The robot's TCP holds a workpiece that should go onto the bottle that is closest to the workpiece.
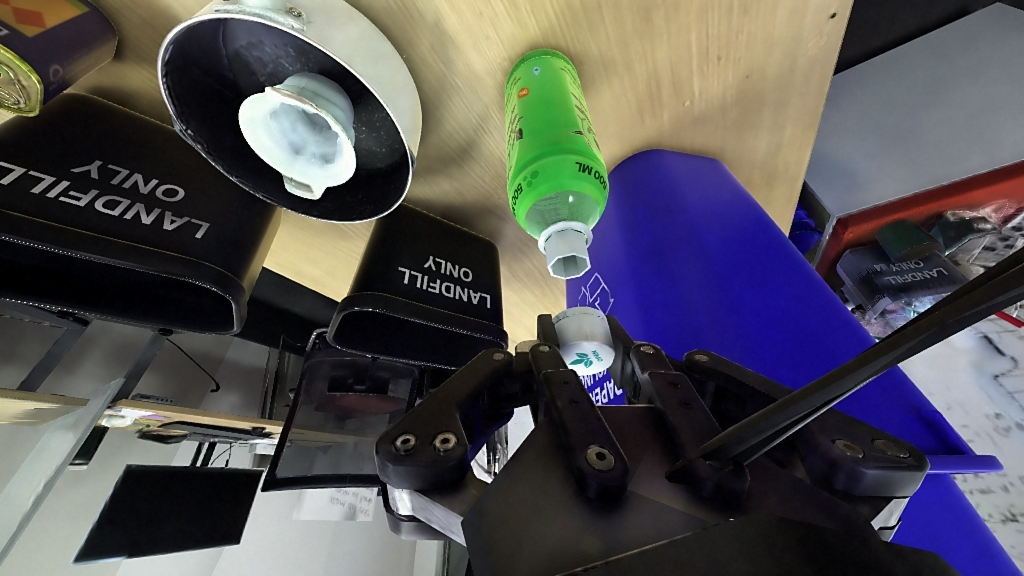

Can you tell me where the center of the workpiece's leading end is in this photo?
[577, 325]

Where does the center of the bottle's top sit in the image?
[569, 266]

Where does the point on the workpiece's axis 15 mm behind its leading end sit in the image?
[582, 349]

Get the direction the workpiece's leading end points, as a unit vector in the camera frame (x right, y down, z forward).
[0.01, -0.70, 0.72]

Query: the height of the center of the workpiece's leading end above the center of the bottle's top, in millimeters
33 mm

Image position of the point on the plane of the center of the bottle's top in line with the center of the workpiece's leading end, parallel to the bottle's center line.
[569, 272]

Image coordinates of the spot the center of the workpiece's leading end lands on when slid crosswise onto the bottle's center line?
[577, 320]

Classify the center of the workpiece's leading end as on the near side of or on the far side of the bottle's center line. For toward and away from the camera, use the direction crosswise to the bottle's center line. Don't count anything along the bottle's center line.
far side

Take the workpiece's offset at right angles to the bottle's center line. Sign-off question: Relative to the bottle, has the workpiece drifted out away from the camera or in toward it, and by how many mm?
Out away from the camera, 6 mm

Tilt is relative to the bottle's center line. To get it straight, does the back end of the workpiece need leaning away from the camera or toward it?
Away from the camera

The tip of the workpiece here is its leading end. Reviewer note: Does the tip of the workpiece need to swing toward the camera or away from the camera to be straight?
The tip needs to swing 13.1° toward the camera.
